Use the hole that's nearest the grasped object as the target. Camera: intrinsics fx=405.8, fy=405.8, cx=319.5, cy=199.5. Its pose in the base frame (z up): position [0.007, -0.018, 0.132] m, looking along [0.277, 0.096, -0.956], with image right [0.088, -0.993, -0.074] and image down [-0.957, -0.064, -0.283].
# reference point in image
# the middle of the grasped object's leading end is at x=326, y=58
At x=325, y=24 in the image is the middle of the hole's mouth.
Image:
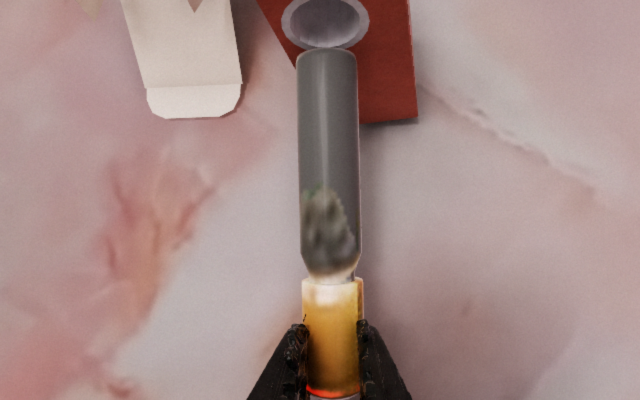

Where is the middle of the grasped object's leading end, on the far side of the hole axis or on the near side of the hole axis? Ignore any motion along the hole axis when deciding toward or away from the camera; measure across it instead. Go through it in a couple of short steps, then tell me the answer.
Leading end at x=326, y=58, hole at x=325, y=24
Gap along the axis ≈ 3.7 mm
Pushed straight in, it lands at x=326, y=46
Its miss has a component of 21.8 px to the far side
Scale that way ≈ 2.59 px/mm
Offset = 21.8 / 2.59 = 8.4 mm
Answer: Far side
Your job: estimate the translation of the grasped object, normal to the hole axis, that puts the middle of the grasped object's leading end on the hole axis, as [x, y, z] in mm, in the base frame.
[0.0, -0.3, 8.4]
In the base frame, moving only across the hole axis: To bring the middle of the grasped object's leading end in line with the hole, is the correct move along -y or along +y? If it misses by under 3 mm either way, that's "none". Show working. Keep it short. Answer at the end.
Move right ≈ -0.2 mm, along [0.09, -0.99, -0.06]
Move to the far side ≈ -8.4 mm, along [-0.01, 0.06, -1.00]
y: -0.2 × -0.99 + -8.4 × 0.06 = -0.3 mm
Answer: none
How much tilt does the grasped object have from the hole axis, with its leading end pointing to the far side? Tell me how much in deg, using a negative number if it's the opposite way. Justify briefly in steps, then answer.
If it were straight, the grasped object would be seen about 54° from end-on
It's seen about 70° from end-on
Its tail end leans 70 - 54 = 16° to the far side, so its leading end points to the near side
Answer: -16
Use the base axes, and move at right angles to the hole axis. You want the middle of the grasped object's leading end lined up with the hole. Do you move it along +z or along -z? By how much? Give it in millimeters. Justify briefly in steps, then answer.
Move right ≈ -0.2 mm, along [0.09, -0.99, -0.06]
Move to the far side ≈ -8.4 mm, along [-0.01, 0.06, -1.00]
z: -0.2 × -0.06 + -8.4 × -1.0 = 8.4 mm
Answer: +z, 8.4 mm
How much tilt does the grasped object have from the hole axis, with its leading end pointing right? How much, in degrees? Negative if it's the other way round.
-1
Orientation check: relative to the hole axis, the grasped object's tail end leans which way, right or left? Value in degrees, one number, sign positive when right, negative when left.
1
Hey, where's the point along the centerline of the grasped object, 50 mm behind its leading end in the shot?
x=330, y=246
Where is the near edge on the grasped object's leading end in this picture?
x=326, y=46
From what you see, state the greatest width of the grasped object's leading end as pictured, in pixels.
61 px
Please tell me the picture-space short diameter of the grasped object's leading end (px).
22 px
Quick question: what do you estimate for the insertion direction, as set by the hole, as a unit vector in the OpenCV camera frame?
[0.00, -0.96, 0.28]
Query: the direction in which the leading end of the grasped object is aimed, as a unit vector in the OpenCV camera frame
[-0.02, -1.00, 0.01]
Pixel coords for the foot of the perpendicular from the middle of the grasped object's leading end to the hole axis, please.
x=325, y=37
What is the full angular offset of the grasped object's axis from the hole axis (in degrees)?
16°
